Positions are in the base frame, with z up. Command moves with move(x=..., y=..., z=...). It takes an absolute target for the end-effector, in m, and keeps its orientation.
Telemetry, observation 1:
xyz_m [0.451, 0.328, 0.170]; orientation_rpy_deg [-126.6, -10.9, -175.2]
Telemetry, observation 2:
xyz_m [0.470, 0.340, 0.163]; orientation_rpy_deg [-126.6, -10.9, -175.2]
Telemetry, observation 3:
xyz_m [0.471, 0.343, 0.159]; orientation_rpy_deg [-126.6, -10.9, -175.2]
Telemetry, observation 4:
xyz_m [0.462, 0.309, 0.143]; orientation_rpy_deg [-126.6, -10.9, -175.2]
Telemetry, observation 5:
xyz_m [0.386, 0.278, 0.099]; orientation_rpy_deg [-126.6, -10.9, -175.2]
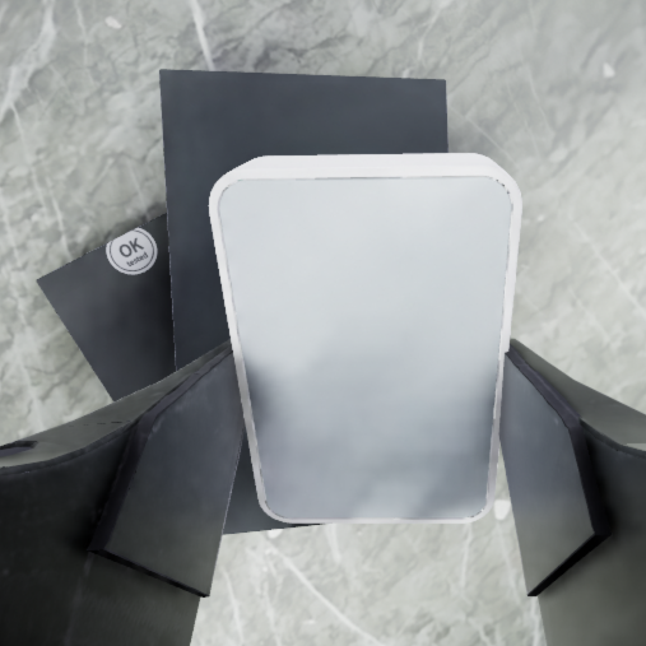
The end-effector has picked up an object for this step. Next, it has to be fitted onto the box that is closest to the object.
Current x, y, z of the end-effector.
[0.386, 0.278, 0.099]
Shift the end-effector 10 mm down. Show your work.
Now at [0.386, 0.278, 0.099]
Move by [0.000, 0.000, -0.010]
x: 0.386 + 0.000 = 0.386
y: 0.278 + 0.000 = 0.278
z: 0.099 - 0.010 = 0.089
Answer: move(x=0.386, y=0.278, z=0.089)
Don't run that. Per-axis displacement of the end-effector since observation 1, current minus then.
[-0.065, -0.050, -0.071]
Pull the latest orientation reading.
[-126.6, -10.9, -175.2]
